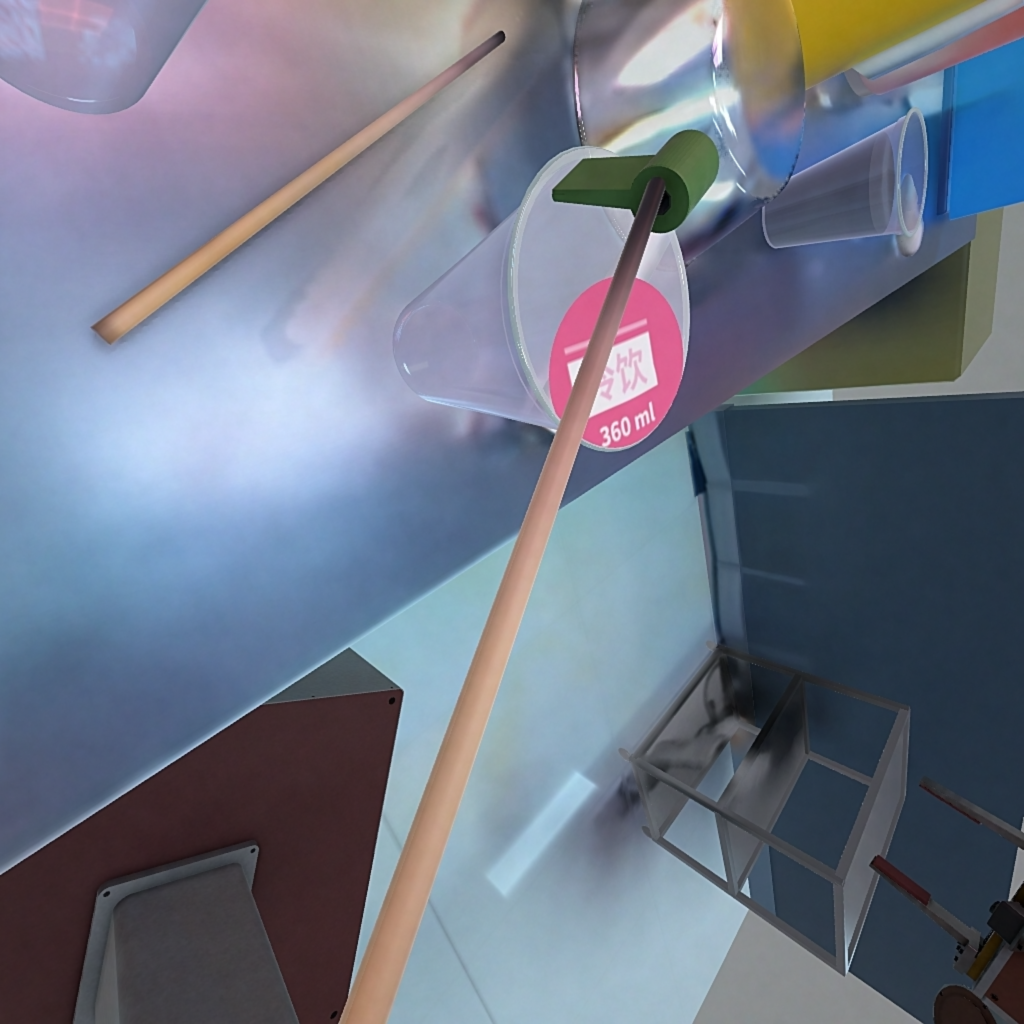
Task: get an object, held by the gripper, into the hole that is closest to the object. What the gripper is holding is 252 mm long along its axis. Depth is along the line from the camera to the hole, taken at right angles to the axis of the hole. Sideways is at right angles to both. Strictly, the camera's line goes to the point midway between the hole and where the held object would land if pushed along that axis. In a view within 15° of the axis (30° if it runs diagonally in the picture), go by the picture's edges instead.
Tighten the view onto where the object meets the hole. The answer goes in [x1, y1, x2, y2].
[580, 120, 740, 280]
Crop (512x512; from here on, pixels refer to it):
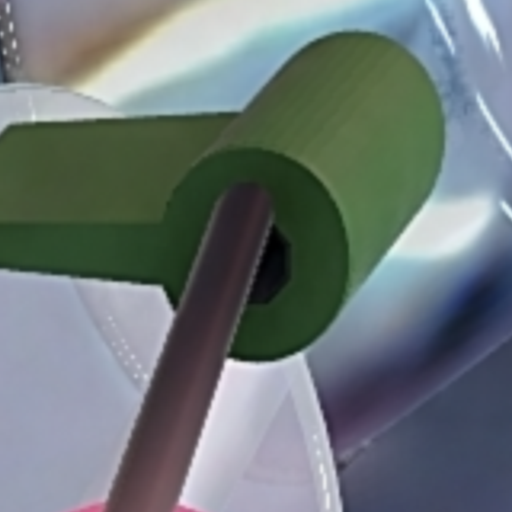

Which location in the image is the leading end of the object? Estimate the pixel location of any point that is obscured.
(244, 210)

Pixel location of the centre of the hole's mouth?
(250, 260)

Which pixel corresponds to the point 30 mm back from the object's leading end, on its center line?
(150, 479)

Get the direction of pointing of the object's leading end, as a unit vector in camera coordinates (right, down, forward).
[0.33, -0.89, 0.32]

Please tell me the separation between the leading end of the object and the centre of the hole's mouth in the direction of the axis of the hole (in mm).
1.8 mm

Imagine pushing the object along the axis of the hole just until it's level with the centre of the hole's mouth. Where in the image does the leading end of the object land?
(254, 198)

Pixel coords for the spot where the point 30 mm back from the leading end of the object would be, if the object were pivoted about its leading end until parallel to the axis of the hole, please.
(67, 417)

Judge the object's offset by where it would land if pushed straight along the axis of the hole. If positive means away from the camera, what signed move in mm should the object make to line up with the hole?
+3.7 mm

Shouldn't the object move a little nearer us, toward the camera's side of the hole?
No

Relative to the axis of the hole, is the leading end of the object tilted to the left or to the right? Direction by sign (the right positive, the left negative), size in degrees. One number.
-15
